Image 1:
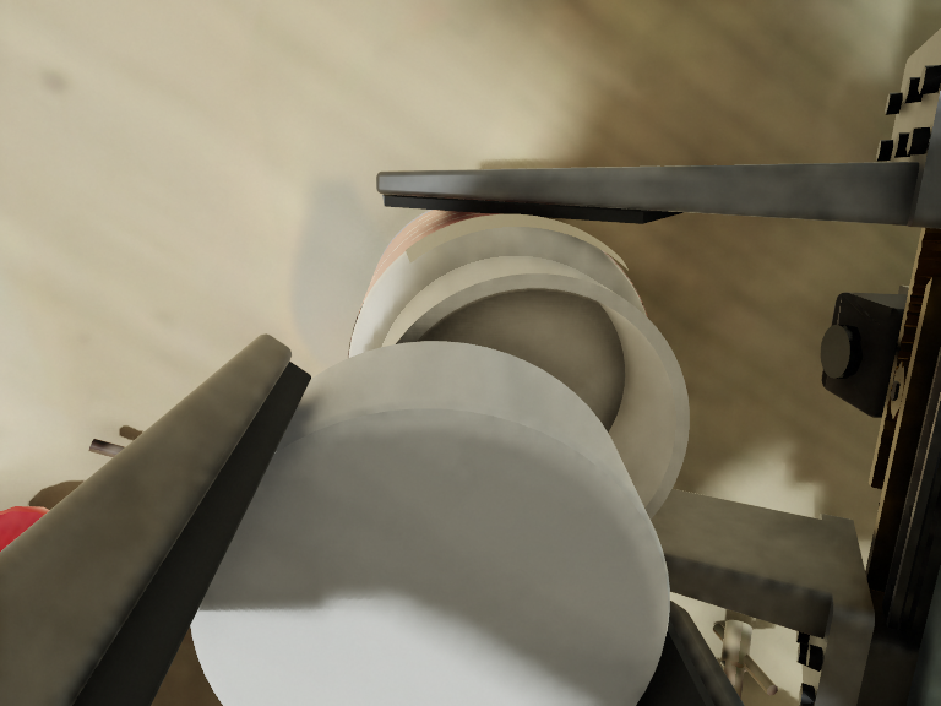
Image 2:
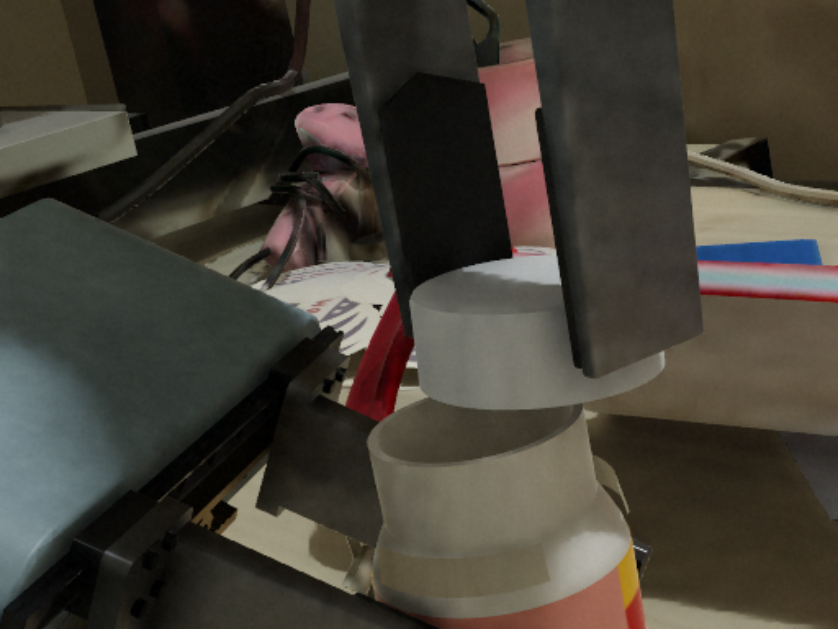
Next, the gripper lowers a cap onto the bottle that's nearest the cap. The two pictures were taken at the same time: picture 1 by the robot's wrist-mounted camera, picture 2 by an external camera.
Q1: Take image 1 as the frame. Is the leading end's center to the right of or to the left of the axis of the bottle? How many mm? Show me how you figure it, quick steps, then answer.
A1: Leading end at (436, 525), bottle at (530, 436)
Gap along the axis ≈ 6.3 mm
Pushed straight on, it lands at (434, 503)
Its miss has a component of 108.9 px to the left
Scale that way ≈ 7.01 px/mm
Offset = 108.9 / 7.01 = 15.5 mm
Final answer: Left, 15.5 mm

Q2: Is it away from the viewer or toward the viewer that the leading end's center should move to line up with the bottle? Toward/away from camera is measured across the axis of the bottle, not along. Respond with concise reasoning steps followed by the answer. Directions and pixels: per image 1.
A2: Image 1: leading end at (436, 525), bottle at (530, 436)
Image 2: leading end at (541, 370), bottle at (474, 420)
Let g be the gap along the axis, d the offset away from image 1's camera, and s the offset to the right in image 1
s ≈ -15.5 mm
In image 1 it looks 5.7 mm out along the axis: 0.41 g + 0.89 d + 0.17 s = 5.7
In image 2 it looks 7.5 mm out along the axis: 0.94 g + 0.34 d + 0.04 s = 7.5
Solving: g = 6.3 mm, d = 6.5 mm
Final answer: Toward

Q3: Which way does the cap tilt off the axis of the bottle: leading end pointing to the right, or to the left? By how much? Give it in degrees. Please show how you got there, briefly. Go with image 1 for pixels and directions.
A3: Leading end at (436, 525)
10 mm back along its center line: (433, 572)
If it were straight, that would be at (439, 567)
The difference has a component of 6.9 px to the left
At about 8.3 px/mm, that's 6.9 / 8.3 = 0.8 mm
Its back end leans asin(0.8 / 10) = 5° that way, so its leading end points to the right
Final answer: Right, 5 deg

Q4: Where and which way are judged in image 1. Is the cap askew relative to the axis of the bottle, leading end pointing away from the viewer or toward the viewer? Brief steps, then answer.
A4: Leading end at (436, 525)
10 mm back along its center line: (433, 572)
If it were straight, that would be at (439, 567)
The difference has a component of 3.3 px away from the viewer
At about 7.28 px/mm, that's 3.3 / 7.28 = 0.5 mm
Its back end leans asin(0.5 / 10) = 3° that way, so its leading end points toward the viewer
Final answer: Toward
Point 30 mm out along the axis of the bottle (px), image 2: (446, 286)
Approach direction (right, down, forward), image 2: [0.20, 0.94, 0.27]
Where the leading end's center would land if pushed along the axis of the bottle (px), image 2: (546, 398)

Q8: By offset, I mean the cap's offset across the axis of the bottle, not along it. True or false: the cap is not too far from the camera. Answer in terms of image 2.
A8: False
